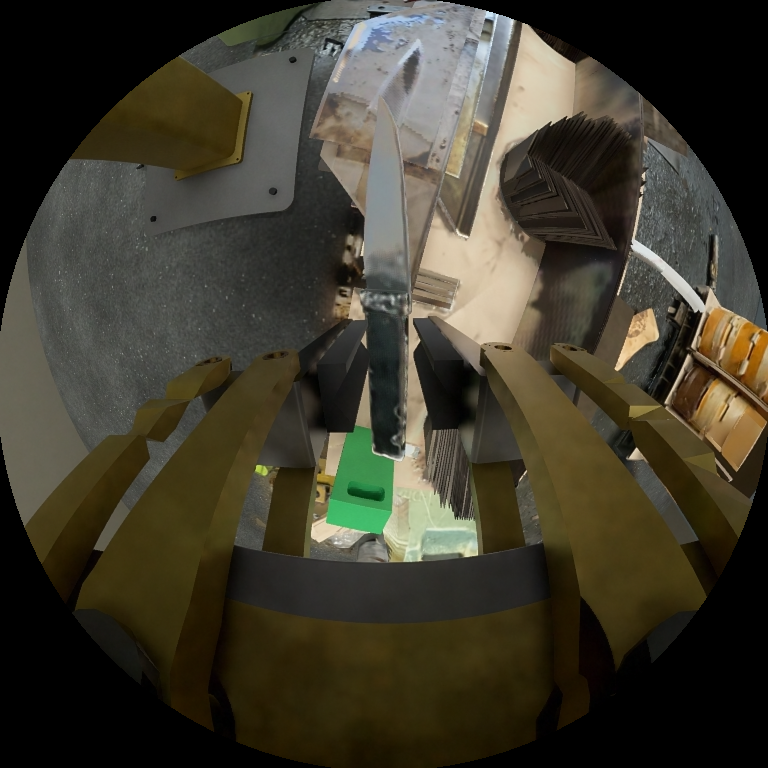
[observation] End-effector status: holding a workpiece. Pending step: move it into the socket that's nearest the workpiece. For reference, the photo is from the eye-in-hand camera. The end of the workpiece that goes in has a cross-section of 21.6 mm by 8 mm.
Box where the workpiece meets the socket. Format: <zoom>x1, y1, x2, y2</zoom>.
<zoom>250, 330, 490, 570</zoom>
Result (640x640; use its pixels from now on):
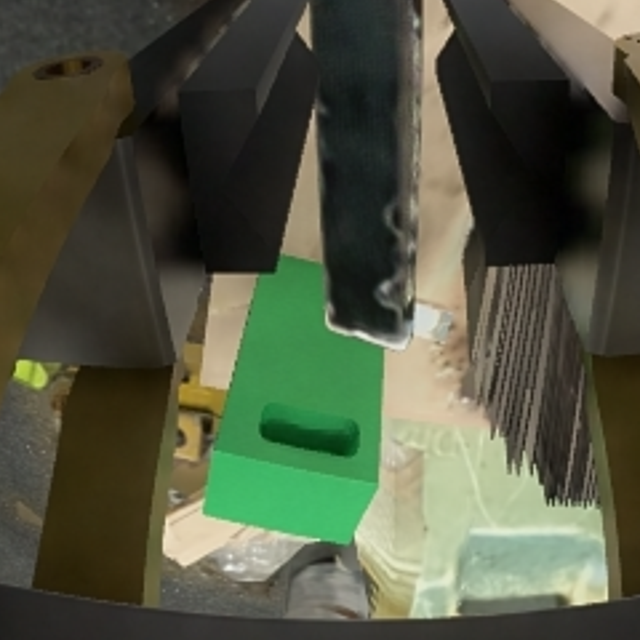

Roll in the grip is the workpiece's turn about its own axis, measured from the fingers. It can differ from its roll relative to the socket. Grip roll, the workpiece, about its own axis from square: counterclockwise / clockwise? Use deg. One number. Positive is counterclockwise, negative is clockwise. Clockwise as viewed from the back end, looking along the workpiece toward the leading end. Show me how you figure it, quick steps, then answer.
Across its leading end, its midline runs from [331, 323] to [409, 348]
Square in the fingers, that would run from [326, 335] to [413, 334]
So it's rolled about 26° clockwise
=> -26

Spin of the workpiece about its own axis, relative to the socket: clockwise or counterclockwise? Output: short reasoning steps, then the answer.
Across its leading end, its midline runs from [331, 323] to [409, 348]
Matched to the socket, that would run from [326, 334] to [413, 336]
So it's rolled about 24° clockwise
=> Clockwise

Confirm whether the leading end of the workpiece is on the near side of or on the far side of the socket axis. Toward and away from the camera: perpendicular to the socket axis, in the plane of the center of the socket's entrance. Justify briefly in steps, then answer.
Leading end at [369, 335], socket at [310, 430]
Gap along the axis ≈ 36.4 mm
Pushed straight in, it lands at [336, 424]
Its miss has a component of 13.9 px to the far side
Scale that way ≈ 2.8 px/mm
Offset = 13.9 / 2.8 = 5.0 mm
=> Far side

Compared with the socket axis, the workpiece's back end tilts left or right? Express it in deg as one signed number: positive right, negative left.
-15

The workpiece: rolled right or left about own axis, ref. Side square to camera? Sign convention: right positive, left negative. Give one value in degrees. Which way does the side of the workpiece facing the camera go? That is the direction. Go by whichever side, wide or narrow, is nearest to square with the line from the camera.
-27

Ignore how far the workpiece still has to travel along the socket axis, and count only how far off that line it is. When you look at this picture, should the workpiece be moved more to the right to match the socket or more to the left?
left

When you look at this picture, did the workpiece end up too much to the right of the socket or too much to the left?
right
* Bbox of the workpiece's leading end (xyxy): [327, 316, 412, 355]
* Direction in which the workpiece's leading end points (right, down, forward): [0.02, 0.88, 0.47]
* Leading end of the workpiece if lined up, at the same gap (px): [340, 340]
